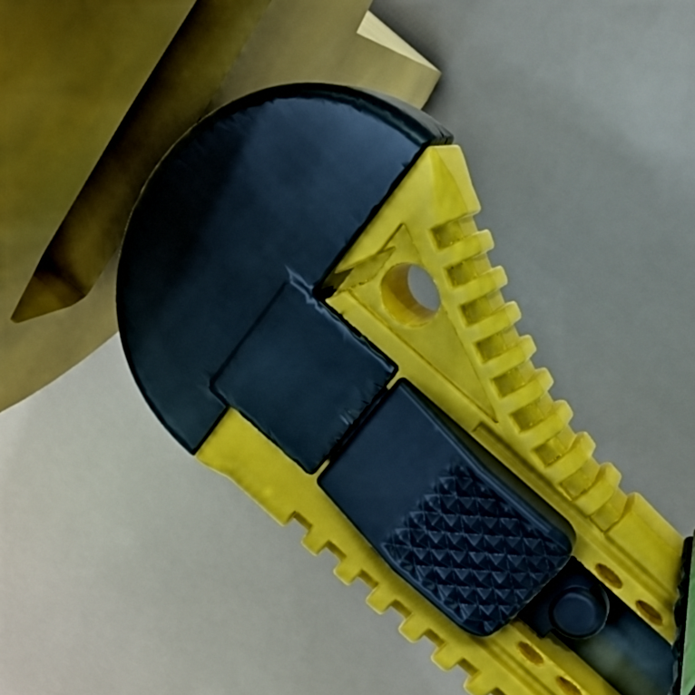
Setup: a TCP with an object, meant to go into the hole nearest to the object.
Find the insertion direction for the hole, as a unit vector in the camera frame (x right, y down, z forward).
[-0.77, -0.64, -0.02]
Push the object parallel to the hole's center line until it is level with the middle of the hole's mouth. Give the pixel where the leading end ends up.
(169, 169)
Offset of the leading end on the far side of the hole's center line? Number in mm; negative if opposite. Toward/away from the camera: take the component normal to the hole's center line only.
8.7
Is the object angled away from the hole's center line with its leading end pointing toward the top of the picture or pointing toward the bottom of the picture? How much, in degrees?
up, 1°
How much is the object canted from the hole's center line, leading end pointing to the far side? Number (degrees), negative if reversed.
1
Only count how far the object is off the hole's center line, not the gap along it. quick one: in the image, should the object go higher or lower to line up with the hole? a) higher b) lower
a
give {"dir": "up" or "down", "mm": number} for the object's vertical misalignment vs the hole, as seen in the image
{"dir": "down", "mm": 2.0}
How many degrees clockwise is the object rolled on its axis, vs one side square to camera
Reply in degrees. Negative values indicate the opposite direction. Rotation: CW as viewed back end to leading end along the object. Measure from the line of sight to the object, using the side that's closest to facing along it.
-20
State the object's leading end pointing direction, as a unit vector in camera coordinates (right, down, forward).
[-0.75, -0.66, 0.00]
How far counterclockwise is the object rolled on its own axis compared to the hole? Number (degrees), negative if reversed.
-1
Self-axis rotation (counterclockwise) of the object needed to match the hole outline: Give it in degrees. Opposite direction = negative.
1
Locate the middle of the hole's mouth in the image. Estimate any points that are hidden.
(156, 130)
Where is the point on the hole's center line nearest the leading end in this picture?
(158, 131)
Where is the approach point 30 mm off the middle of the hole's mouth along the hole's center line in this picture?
(420, 352)
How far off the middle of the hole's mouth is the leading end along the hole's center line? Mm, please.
0.2 mm
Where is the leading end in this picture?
(170, 170)
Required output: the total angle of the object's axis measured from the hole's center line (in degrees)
2°
